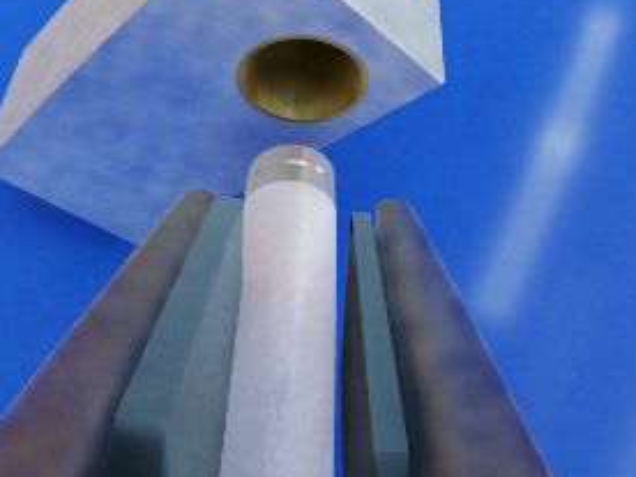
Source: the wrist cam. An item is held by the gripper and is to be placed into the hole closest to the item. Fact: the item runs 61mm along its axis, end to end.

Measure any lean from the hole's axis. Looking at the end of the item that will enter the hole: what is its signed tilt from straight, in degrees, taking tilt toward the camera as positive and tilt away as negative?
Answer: -12°
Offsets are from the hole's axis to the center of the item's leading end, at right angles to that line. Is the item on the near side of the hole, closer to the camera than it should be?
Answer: No
